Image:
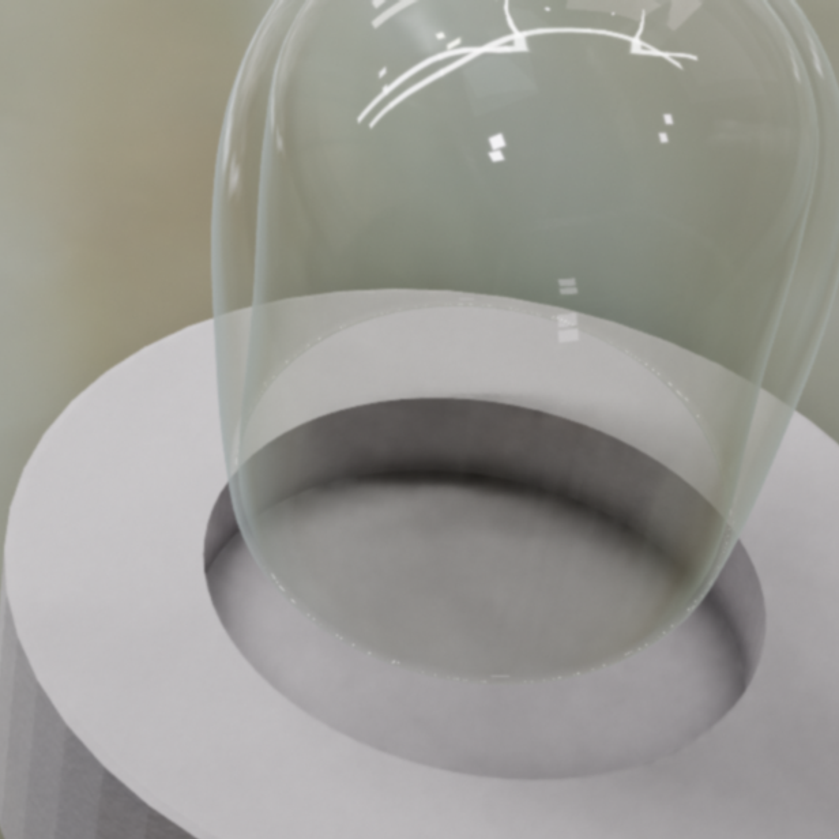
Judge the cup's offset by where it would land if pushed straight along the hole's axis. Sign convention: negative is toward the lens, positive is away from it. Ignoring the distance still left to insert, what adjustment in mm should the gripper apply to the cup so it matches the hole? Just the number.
-9
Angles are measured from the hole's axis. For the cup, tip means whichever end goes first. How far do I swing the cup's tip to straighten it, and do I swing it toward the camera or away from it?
10°, toward the camera
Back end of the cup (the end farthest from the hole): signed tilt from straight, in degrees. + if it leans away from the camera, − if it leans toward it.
-10°
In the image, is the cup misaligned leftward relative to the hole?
Yes
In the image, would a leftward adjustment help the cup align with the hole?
No
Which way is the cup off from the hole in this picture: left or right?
left
